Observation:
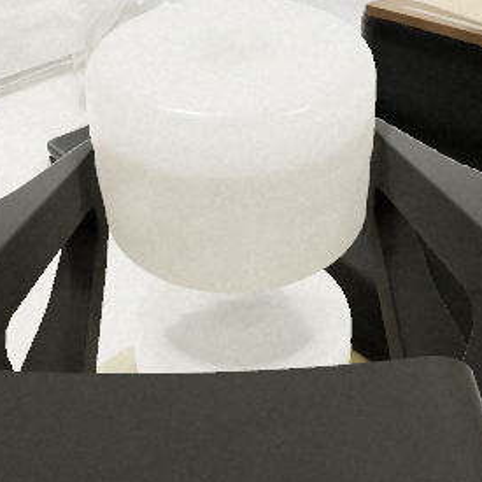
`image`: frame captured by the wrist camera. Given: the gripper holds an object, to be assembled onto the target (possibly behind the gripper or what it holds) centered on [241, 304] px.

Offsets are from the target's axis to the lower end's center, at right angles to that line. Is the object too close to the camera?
Yes.
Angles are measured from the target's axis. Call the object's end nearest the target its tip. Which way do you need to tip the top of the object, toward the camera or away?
away
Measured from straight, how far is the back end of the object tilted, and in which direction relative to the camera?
7°, toward the camera
